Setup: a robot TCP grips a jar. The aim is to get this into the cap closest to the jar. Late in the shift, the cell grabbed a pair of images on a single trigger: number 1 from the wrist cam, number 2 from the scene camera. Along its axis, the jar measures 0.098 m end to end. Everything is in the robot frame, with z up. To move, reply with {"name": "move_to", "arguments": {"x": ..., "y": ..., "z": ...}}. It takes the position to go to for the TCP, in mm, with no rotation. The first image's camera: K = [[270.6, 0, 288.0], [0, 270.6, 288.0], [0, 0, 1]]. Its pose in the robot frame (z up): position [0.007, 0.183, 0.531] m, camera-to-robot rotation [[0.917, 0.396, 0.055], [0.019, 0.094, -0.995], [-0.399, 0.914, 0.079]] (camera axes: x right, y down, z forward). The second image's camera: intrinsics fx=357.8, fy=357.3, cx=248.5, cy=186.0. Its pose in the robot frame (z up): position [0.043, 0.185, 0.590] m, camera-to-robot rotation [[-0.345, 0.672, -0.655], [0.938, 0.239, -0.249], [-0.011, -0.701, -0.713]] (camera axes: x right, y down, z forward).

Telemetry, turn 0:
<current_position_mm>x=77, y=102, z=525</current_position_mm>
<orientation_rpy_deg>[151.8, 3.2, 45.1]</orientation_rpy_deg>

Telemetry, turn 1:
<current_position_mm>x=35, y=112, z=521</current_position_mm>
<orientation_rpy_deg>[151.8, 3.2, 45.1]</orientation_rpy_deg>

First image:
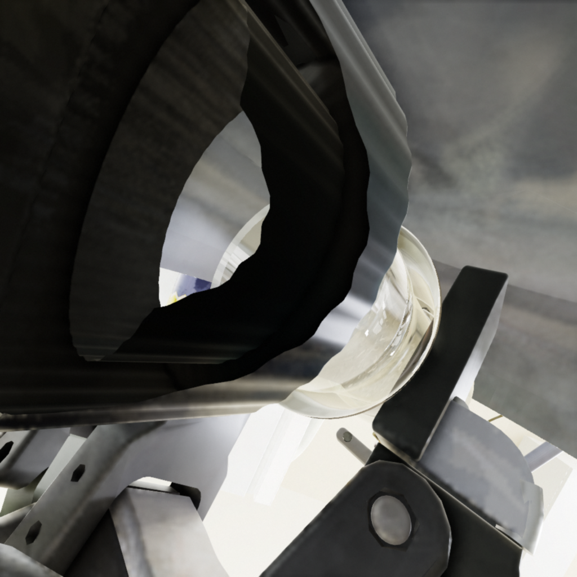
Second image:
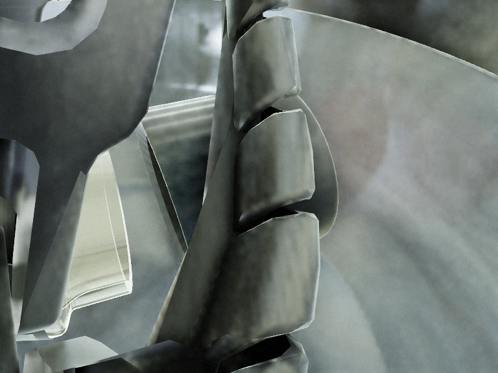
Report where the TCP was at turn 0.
x=77, y=102, z=525

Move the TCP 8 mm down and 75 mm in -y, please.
{"name": "move_to", "arguments": {"x": 35, "y": 37, "z": 513}}

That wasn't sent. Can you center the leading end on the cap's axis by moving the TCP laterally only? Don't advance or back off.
{"name": "move_to", "arguments": {"x": 35, "y": 112, "z": 518}}
